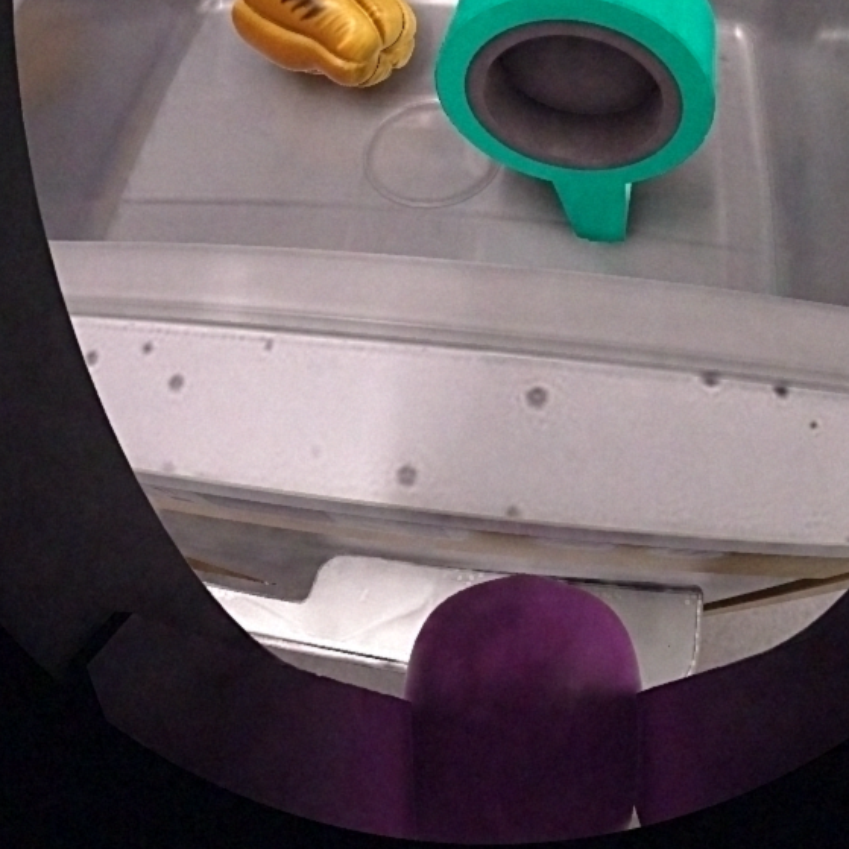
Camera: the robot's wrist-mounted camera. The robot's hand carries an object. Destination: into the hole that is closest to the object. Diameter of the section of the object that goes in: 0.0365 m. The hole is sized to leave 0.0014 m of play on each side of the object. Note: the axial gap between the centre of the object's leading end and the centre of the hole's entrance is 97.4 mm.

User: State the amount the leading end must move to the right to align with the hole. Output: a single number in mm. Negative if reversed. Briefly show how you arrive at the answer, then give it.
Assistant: Leading end at [524, 573], hole at [572, 102]
Gap along the axis ≈ 97.4 mm
Pushed straight in, it lands at [601, 113]
Its miss has a component of 30.5 px to the right
Scale that way ≈ 4.64 px/mm
Offset = 30.5 / 4.64 = 6.6 mm
Final answer: -6.6

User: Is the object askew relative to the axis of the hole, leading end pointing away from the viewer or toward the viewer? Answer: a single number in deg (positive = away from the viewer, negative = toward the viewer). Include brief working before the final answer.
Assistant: If it were straight, the object would be seen about 84° from end-on
It's seen about 82° from end-on
Its tail end leans 84 - 82 = 2° toward the viewer, so its leading end points away from the viewer
Final answer: 2

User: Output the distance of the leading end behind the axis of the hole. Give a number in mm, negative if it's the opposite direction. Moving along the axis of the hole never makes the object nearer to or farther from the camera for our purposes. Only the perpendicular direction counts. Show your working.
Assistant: Leading end at [524, 573], hole at [572, 102]
Gap along the axis ≈ 97.4 mm
Pushed straight in, it lands at [601, 113]
Its miss has a component of 5.4 px away from the viewer
Scale that way ≈ 3.08 px/mm
Offset = 5.4 / 3.08 = 1.8 mm
Final answer: 1.8

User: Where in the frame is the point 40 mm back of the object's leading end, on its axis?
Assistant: [521, 816]

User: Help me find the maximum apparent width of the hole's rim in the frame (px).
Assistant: 182 px

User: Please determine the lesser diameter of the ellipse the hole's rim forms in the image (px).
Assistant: 122 px

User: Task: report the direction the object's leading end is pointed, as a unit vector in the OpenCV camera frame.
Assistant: [0.01, -0.93, 0.37]

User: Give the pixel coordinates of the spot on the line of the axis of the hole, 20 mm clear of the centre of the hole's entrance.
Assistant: [558, 173]

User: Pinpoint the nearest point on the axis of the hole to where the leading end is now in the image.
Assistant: [484, 565]

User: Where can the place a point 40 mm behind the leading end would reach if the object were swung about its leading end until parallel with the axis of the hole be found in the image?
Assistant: [481, 810]
